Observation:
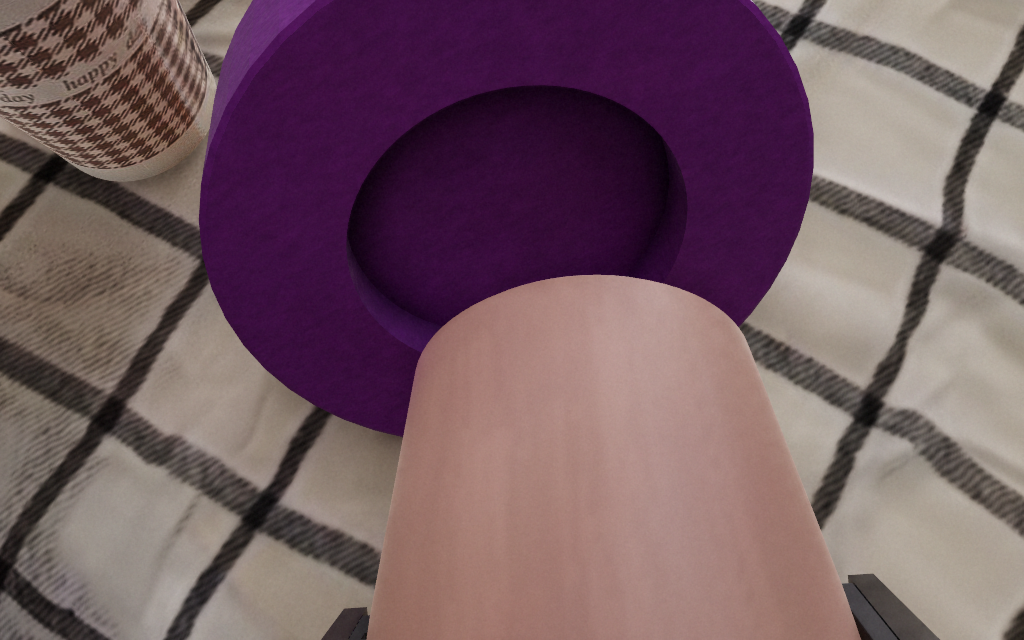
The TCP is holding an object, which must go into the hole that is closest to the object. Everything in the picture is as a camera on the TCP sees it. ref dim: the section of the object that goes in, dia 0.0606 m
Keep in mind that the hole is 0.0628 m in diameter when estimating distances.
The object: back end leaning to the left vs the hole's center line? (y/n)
yes
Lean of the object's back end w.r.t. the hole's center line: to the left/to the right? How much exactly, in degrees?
left, 11°
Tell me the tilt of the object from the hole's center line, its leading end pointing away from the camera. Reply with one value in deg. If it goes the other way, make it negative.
-6
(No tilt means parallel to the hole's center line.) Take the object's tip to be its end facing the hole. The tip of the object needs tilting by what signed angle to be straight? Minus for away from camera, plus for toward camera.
-6°
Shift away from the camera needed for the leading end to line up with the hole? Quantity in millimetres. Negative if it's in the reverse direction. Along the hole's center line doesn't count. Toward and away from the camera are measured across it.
-16
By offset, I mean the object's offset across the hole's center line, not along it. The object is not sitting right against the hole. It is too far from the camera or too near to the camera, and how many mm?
Too far from the camera, by 16 mm.
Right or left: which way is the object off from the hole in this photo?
It's off to the right.
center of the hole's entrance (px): (521, 244)
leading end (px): (581, 377)
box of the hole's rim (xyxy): [346, 86, 687, 367]
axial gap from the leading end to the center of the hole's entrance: 21 mm
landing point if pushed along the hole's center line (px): (556, 302)
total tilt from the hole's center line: 13°
